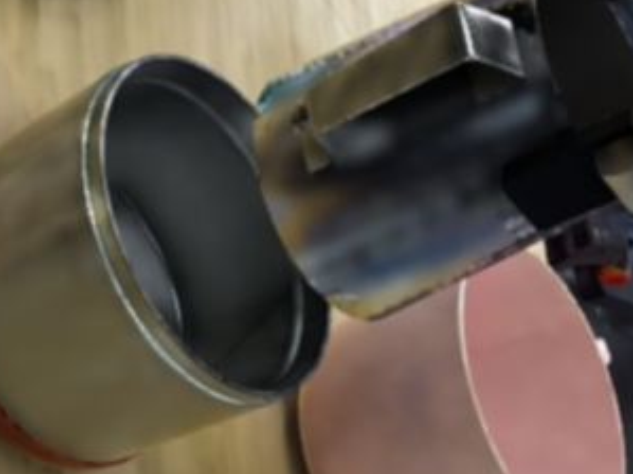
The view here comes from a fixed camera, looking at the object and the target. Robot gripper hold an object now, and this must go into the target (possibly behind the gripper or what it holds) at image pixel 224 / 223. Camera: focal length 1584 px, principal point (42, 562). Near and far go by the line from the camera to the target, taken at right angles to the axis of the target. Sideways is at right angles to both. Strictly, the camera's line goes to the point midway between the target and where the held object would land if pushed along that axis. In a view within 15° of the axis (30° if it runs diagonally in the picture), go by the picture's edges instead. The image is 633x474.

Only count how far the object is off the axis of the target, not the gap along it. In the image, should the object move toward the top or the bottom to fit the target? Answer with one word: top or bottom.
top
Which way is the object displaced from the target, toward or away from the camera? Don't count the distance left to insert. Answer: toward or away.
away
